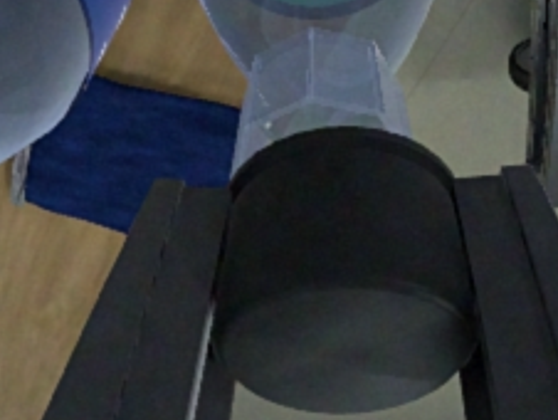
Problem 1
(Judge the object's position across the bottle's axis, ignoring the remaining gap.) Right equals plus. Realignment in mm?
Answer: -3.0 mm
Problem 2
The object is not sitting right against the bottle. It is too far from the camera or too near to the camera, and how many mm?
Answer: Too far from the camera, by 1.8 mm.
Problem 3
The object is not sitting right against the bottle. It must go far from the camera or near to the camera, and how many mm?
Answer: Near to the camera, by 1.8 mm.
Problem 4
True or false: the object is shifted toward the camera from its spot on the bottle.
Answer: False
